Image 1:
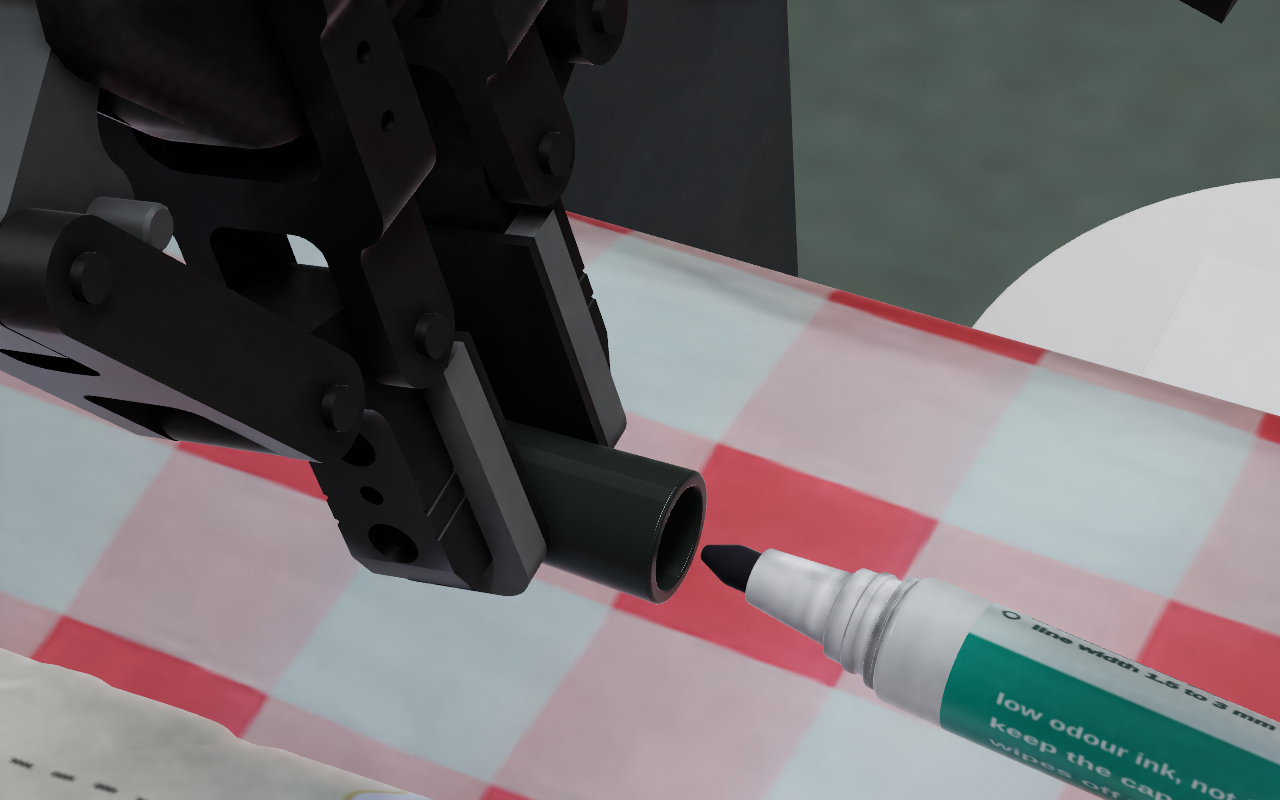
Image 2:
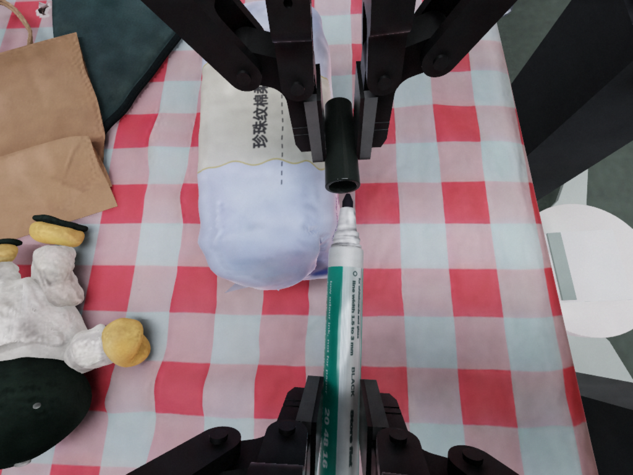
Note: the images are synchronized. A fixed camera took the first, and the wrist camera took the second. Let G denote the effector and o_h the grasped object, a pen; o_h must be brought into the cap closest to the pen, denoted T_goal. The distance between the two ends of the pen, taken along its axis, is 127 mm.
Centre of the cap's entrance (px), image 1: (679, 538)
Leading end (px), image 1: (703, 551)
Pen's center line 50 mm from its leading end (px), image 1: (1084, 715)
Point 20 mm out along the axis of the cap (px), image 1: (835, 588)
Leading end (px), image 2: (348, 193)
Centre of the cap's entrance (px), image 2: (342, 186)
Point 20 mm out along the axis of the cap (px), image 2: (345, 228)
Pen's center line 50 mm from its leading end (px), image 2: (344, 301)
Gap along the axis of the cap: 1.8 mm
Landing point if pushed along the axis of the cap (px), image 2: (347, 190)
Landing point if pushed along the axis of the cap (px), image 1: (689, 547)

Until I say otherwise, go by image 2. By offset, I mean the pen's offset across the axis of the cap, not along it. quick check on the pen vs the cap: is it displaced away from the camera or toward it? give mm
away from the camera, 4.3 mm

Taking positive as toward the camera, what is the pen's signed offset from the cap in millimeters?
-4.3 mm

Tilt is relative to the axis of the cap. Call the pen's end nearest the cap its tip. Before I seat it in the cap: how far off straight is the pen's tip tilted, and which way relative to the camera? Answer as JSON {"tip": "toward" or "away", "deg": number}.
{"tip": "toward", "deg": 2}

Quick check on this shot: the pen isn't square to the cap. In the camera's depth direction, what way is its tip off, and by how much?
Toward the camera, 2°

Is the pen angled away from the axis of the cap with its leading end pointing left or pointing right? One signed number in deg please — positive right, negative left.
5

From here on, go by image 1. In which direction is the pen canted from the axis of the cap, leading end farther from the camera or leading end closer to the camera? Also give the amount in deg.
Farther, 1°

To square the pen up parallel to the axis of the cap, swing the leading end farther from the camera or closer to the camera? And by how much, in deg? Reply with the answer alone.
Closer, 1°

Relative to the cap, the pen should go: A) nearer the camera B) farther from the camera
A

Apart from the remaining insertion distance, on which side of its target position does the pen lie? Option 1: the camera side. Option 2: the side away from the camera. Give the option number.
2
